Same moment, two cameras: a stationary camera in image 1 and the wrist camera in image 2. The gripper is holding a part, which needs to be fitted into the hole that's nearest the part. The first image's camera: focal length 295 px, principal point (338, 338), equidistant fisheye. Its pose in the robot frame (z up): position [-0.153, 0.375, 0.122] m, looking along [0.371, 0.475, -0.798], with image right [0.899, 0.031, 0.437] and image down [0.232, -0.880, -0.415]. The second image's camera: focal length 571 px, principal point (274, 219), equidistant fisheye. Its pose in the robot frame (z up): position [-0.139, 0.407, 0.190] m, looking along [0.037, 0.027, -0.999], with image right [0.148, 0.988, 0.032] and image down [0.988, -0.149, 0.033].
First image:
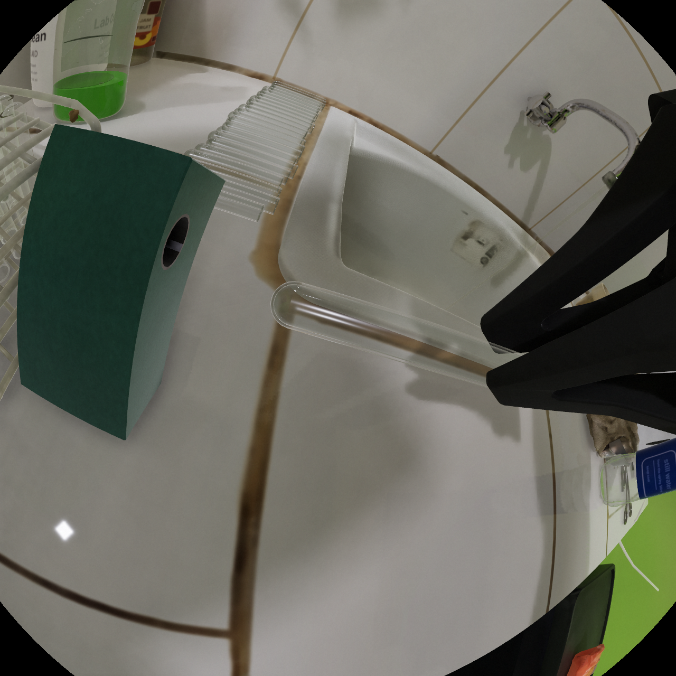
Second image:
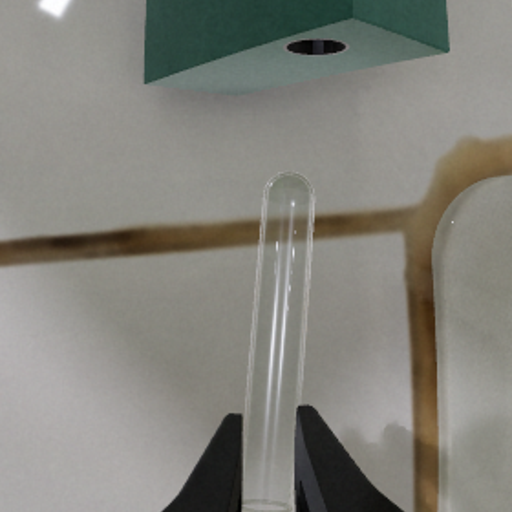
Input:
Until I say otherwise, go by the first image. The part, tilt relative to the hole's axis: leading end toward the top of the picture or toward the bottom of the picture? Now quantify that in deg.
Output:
Down, 6°

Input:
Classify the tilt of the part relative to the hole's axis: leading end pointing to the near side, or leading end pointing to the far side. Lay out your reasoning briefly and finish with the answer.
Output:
If it were straight, the part would be seen about 93° from end-on
It's seen about 75° from end-on
Its tail end leans 93 - 75 = 18° to the near side, so its leading end points to the far side
Answer: Far side

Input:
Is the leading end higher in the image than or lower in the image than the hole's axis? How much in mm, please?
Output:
Lower, 4.2 mm

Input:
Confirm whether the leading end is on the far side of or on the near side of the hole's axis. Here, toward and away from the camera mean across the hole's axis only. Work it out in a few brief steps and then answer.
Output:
The first image: leading end at (272, 298), hole at (175, 242)
The second image: leading end at (290, 172), hole at (316, 47)
Let g be the gap along the axis, d the offset away from the first image's camera, and s the offset downward in the first image
s ≈ 4.2 mm
In the first image it looks 26.0 mm out along the axis: 0.95 g + 0.32 d - 0.01 s = 26.0
In the second image it looks -6.1 mm across the axis (right is positive): 0.51 d - 0.86 s = -6.1
Solving: g = 29.1 mm, d = -4.9 mm
Answer: Near side
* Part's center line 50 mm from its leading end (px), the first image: (467, 358)
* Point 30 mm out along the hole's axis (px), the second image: (318, 177)
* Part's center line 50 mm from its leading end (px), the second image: (273, 403)
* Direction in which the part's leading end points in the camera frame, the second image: [0.08, -0.96, 0.28]
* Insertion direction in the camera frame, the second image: [-0.01, -1.00, -0.03]
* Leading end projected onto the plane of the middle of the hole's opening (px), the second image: (289, 45)
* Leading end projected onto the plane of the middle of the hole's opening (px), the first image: (163, 255)
